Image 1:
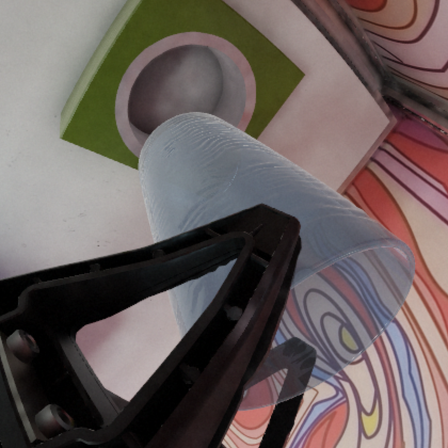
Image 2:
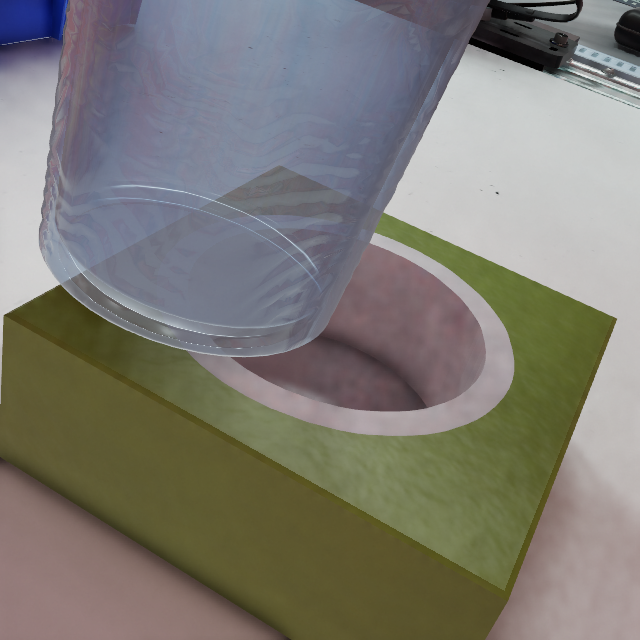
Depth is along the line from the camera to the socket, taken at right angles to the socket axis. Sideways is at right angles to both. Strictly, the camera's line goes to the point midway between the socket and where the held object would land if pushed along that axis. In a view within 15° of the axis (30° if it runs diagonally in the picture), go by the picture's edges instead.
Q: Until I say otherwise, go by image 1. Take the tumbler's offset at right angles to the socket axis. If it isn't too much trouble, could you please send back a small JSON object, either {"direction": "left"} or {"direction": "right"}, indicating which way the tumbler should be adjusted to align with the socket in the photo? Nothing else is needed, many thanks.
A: {"direction": "right"}

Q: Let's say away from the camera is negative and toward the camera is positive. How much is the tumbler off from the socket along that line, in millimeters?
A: -30.1 mm

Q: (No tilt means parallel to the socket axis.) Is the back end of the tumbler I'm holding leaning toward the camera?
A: Yes.
